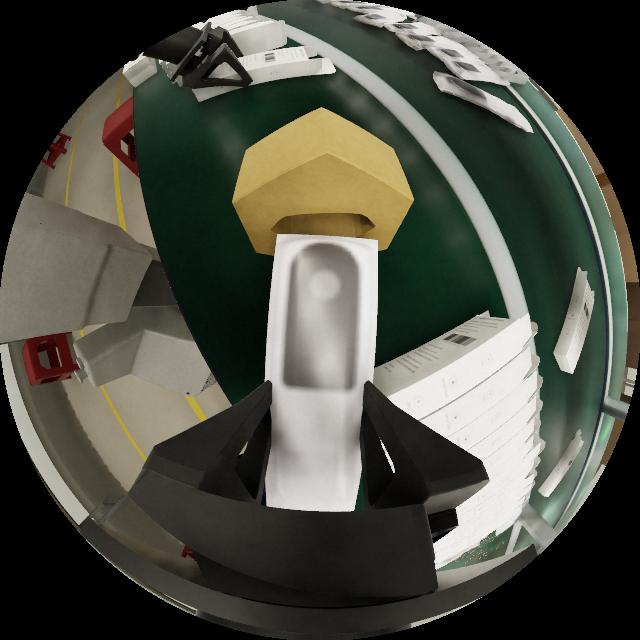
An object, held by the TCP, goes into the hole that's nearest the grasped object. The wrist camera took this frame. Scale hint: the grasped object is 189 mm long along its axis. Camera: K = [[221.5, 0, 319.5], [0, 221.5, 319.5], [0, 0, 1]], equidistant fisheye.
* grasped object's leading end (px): [327, 236]
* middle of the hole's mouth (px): [323, 226]
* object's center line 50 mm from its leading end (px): [321, 330]
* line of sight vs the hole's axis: 54°
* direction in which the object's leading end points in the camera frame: [0.06, -1.00, 0.07]
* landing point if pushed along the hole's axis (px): [327, 229]

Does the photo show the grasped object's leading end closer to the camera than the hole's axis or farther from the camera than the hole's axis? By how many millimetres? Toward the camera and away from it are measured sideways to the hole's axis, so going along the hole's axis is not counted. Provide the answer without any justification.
farther, 3 mm

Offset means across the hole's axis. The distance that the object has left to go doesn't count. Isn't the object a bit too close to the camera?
No

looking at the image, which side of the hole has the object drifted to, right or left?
right

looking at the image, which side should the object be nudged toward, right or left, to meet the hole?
left

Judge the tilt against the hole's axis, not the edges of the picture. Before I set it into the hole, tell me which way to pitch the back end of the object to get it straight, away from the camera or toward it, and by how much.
Toward the camera by 8°

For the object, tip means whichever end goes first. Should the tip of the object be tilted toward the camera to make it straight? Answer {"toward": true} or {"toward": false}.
{"toward": false}

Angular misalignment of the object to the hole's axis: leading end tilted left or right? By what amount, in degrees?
right, 6°

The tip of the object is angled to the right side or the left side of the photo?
It is angled to the right side.
